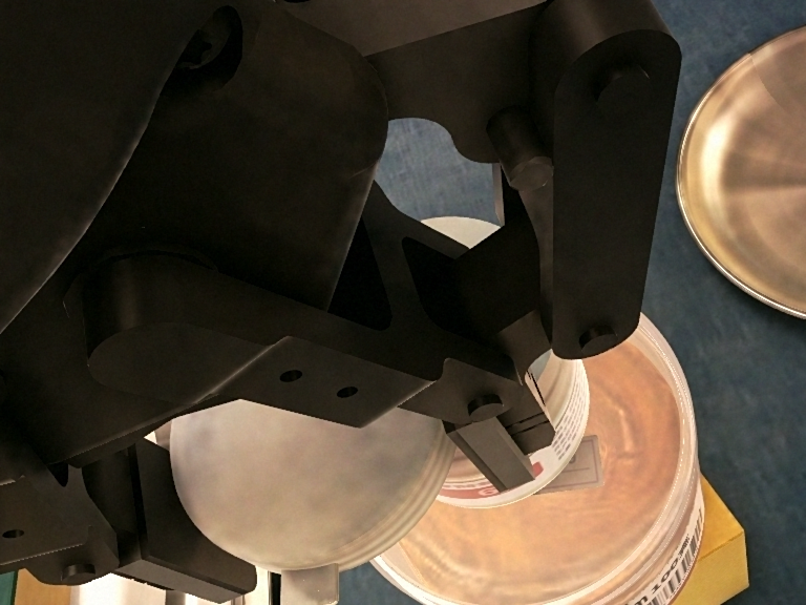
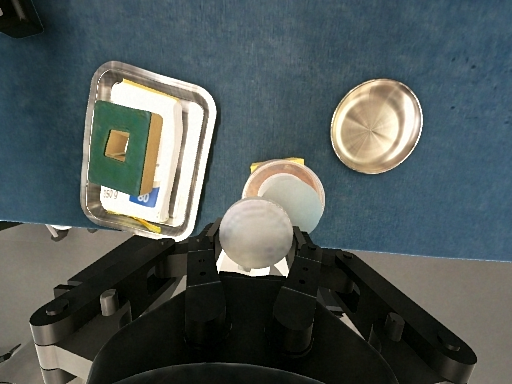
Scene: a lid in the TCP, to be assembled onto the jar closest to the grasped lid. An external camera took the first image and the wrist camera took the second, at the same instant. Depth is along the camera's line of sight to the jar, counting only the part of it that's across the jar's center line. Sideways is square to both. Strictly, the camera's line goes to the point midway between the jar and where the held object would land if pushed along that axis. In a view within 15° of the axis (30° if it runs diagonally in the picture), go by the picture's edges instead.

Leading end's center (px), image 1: x=323, y=431
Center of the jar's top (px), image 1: x=431, y=324
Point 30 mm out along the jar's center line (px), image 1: x=379, y=245
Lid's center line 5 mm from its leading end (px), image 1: x=311, y=422
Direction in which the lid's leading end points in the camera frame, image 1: [0.33, 0.45, 0.83]
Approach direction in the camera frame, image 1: [0.31, 0.45, 0.84]
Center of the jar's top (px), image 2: x=289, y=211
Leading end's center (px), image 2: x=256, y=230
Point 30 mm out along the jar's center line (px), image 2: x=298, y=226
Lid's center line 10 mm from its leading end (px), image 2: x=255, y=235
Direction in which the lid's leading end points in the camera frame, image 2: [0.03, -0.20, 0.98]
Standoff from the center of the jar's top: 4 mm
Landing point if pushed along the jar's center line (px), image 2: x=256, y=227
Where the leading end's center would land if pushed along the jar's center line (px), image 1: x=332, y=439
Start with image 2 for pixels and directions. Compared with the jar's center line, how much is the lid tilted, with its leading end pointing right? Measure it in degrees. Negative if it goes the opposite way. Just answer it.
+1
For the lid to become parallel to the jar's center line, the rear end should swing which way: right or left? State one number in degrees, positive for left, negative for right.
-1
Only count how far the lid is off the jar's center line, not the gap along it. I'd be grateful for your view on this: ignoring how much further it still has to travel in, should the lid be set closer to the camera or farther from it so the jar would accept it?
closer
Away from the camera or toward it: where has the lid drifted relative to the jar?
Away from it
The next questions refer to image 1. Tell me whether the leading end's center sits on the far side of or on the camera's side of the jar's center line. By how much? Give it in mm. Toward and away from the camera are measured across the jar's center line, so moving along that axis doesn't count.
5 mm to the camera's side
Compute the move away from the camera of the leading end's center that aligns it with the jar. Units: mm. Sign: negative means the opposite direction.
+5
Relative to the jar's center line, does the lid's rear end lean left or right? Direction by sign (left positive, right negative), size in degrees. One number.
+1
